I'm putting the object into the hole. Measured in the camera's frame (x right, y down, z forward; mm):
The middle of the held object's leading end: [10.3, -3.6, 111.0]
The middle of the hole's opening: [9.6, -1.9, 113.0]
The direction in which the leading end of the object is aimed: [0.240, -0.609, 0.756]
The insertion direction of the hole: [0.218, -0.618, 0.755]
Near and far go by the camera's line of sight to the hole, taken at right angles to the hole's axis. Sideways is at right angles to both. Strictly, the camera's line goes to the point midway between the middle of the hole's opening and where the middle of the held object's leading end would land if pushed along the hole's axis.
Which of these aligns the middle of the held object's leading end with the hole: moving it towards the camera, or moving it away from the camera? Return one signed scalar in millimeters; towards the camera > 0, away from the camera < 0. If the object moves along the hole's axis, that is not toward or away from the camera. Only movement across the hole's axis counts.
-3

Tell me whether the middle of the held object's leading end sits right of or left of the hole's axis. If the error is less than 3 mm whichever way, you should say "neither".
neither

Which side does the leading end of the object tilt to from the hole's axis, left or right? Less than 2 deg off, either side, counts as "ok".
ok
